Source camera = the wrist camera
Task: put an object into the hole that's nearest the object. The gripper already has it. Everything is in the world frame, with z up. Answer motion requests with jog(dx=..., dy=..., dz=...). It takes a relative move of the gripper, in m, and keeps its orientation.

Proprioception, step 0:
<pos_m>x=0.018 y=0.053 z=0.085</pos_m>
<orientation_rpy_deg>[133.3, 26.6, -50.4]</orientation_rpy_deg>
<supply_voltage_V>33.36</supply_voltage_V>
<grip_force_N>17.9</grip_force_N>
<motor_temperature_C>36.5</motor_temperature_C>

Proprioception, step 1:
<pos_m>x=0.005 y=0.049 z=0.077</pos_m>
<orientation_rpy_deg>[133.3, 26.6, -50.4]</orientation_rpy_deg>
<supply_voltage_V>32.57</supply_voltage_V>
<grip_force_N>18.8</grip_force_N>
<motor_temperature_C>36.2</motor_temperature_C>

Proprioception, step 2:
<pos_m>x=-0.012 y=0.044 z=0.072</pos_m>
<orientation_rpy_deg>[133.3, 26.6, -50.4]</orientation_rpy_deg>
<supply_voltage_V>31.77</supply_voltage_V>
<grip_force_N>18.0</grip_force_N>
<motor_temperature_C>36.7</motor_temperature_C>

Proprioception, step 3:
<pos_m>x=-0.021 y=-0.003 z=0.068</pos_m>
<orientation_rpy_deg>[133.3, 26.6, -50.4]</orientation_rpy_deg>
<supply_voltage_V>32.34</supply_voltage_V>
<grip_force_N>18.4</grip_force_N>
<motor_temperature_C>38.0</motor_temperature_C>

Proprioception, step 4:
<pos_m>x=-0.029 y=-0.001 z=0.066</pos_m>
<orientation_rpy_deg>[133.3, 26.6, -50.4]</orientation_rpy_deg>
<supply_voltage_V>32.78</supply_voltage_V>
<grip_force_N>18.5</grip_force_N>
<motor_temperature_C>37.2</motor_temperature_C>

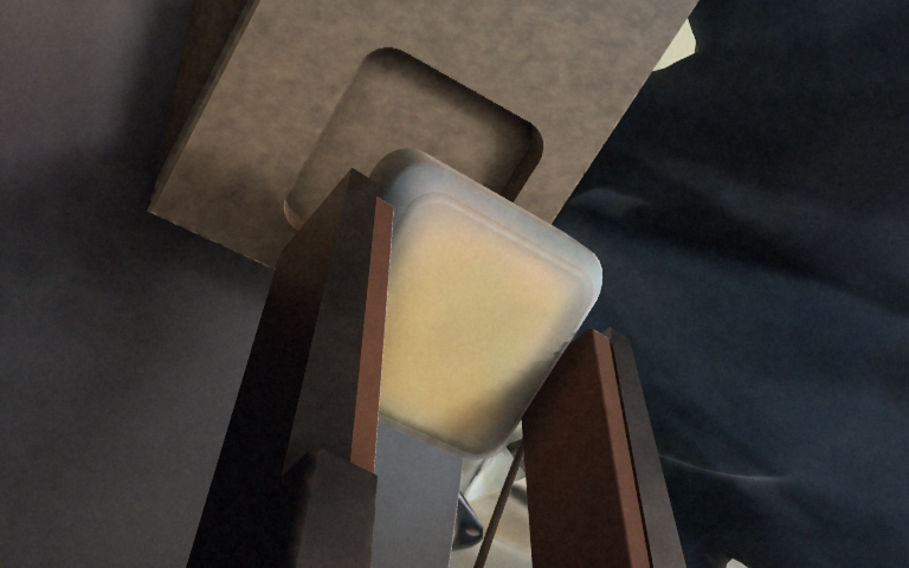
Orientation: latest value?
[133.3, 26.6, -50.4]

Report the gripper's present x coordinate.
-0.029

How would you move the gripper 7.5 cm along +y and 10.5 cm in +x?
jog(dx=0.105, dy=0.075, dz=0.000)
